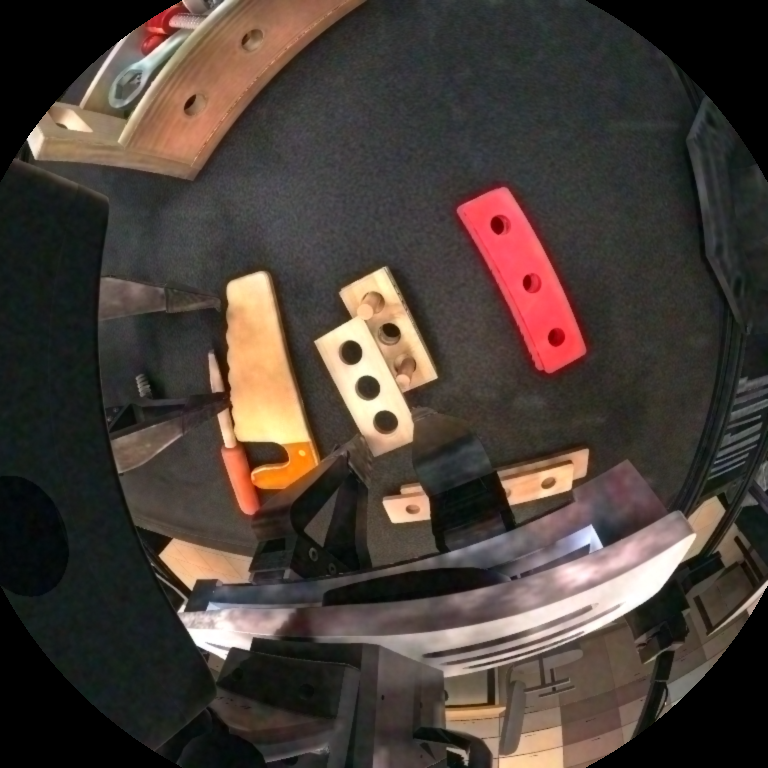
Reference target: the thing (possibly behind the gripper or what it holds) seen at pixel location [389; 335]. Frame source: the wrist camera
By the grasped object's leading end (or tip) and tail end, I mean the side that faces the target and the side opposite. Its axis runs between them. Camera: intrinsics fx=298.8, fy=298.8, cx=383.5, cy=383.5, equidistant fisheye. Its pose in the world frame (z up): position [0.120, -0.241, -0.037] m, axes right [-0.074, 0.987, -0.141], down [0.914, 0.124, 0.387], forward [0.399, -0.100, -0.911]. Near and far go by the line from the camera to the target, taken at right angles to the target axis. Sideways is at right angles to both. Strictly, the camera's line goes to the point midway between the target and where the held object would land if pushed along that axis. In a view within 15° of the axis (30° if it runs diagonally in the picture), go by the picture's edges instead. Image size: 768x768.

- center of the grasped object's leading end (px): (369,386)
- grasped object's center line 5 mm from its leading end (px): (367,388)
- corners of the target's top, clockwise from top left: (337,291), (383,267), (438,378), (393,396)
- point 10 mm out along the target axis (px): (386,339)
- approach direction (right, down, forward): [0.14, -0.39, 0.91]
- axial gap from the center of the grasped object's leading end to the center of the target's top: 21.4 mm
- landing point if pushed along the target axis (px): (376,372)
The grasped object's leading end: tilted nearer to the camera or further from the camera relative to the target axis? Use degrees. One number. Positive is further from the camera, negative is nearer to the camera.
9.7
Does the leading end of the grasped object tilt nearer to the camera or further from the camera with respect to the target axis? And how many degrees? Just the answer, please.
further, 9.7 deg
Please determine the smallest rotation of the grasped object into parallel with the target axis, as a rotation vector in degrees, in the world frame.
[-3, 11, 0]
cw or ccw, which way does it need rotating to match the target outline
cw
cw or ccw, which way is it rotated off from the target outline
ccw
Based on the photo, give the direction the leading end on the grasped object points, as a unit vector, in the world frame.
[0.20, 0.05, -0.98]
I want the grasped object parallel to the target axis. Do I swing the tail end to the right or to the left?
right
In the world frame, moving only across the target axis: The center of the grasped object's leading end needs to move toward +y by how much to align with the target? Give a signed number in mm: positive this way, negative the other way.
5.6
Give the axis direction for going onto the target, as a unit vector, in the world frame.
[0.00, 0.00, -1.00]
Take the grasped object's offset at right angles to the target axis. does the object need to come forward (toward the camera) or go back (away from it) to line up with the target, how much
forward, 23.6 mm
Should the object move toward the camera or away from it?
toward
